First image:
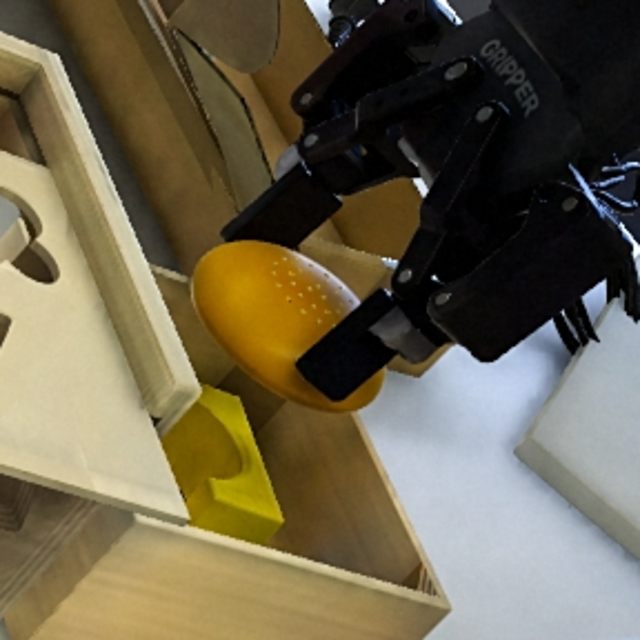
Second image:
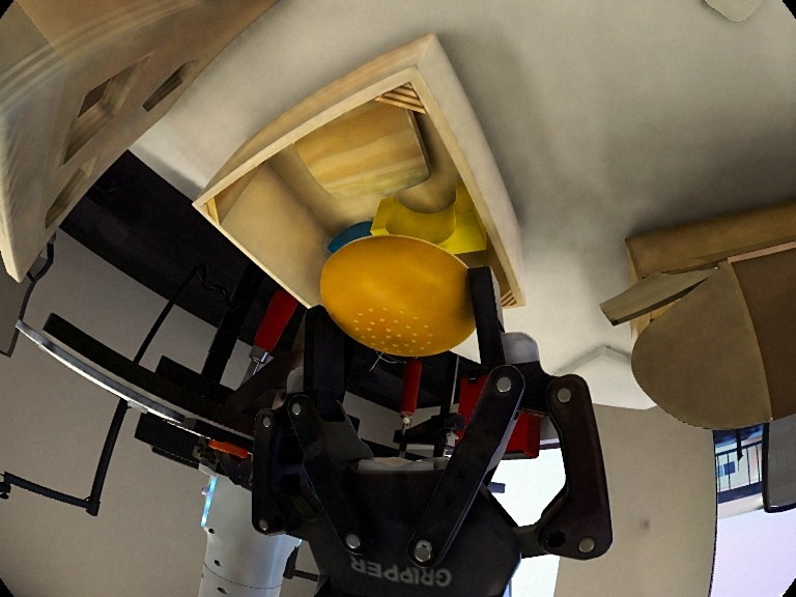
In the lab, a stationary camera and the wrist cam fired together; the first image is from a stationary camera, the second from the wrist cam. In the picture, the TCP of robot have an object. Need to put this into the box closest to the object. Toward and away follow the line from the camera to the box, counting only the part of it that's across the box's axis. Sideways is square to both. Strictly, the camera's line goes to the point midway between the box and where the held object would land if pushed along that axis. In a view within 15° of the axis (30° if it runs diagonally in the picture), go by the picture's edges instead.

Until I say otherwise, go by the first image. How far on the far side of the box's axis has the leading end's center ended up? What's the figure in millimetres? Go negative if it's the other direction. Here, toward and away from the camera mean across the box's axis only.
+24.4
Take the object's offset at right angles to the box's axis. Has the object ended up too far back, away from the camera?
Yes
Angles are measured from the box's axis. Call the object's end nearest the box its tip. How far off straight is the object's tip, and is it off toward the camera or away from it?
2°, away from the camera
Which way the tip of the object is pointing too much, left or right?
It points too much to the right.
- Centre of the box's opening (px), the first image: (233, 411)
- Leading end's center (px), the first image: (280, 337)
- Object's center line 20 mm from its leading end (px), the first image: (314, 294)
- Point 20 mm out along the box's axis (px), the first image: (271, 369)
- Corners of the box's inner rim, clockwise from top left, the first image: (30, 228), (309, 325), (440, 597), (143, 513)
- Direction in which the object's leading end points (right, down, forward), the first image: [-0.50, 0.72, 0.48]
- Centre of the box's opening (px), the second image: (357, 252)
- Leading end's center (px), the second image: (402, 293)
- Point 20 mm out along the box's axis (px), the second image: (346, 285)
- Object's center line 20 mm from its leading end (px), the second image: (392, 331)
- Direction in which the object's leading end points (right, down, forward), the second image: [0.19, -0.77, 0.60]
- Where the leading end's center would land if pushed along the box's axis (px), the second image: (408, 261)
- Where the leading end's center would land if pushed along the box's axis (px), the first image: (245, 376)
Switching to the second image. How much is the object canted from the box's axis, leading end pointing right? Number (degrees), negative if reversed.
+2
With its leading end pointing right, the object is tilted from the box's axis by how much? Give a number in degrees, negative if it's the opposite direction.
+2
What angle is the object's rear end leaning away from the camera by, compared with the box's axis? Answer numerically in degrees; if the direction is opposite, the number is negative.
-4
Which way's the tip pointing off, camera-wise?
Away from the camera.
